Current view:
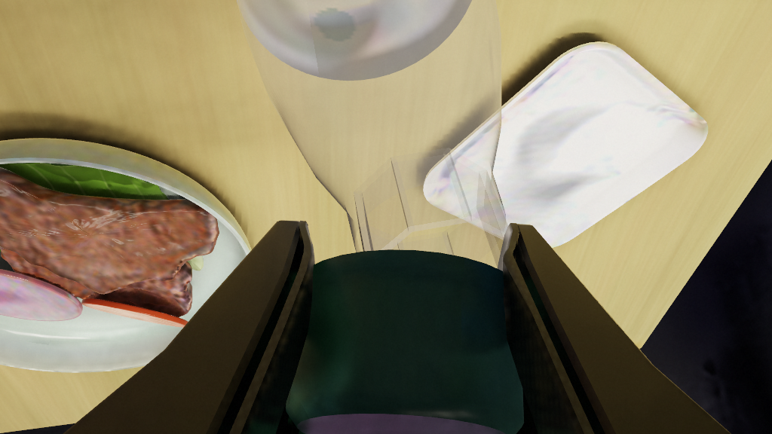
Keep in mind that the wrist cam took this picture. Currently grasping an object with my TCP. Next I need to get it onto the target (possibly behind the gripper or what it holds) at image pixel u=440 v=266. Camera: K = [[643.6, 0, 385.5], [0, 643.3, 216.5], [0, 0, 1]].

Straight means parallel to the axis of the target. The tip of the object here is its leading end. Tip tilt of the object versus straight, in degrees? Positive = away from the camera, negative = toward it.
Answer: -10°
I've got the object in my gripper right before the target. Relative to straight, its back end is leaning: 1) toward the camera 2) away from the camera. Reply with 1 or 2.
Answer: 2
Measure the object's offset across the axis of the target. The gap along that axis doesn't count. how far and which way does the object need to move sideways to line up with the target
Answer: 5.7 mm right
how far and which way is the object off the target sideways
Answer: 5.7 mm left
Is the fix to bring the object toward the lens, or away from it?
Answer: Away from the lens, 9.7 mm.
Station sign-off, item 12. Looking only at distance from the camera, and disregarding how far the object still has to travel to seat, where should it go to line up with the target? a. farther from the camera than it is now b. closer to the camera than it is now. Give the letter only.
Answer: a
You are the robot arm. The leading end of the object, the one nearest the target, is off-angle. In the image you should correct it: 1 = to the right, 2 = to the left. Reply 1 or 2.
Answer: 2
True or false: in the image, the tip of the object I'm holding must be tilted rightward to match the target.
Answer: False
